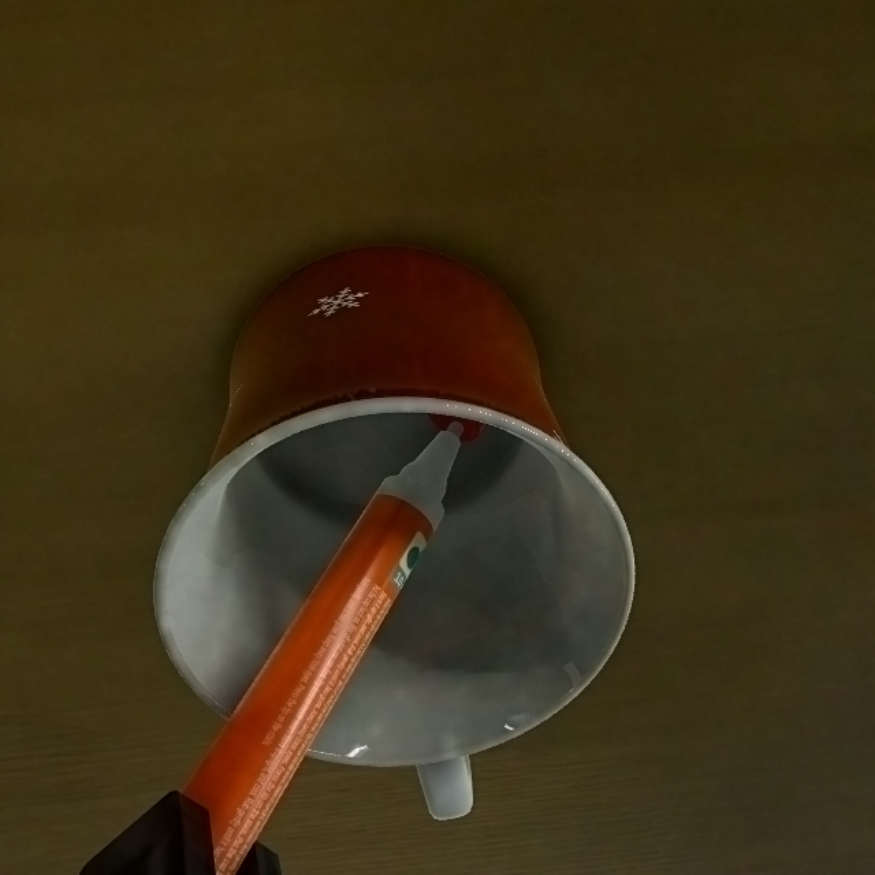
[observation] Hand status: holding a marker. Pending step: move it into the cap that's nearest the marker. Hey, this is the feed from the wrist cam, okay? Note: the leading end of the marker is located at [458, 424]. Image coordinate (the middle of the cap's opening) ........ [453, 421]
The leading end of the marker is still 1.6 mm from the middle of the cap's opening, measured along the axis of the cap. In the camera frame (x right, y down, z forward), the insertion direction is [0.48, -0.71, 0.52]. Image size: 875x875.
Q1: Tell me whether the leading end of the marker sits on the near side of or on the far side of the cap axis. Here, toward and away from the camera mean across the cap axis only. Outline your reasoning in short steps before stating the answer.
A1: Leading end at [458, 424], cap at [453, 421]
Gap along the axis ≈ 1.6 mm
Pushed straight in, it lands at [461, 420]
Its miss has a component of 5.5 px to the near side
Scale that way ≈ 2.11 px/mm
Offset = 5.5 / 2.11 = 2.6 mm
Answer: near side
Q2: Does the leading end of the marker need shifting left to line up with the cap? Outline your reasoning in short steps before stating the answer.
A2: Leading end at [458, 424], cap at [453, 421]
Gap along the axis ≈ 1.6 mm
Pushed straight in, it lands at [461, 420]
Its miss has a component of 6.4 px right
Scale that way ≈ 3.87 px/mm
Offset = 6.4 / 3.87 = 1.7 mm
Answer: yes
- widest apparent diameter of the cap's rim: 49 px
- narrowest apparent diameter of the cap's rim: 26 px
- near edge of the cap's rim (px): [460, 409]
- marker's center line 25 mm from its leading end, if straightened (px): [409, 497]
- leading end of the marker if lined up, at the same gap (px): [450, 425]
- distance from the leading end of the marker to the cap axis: 3.1 mm
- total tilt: 2°
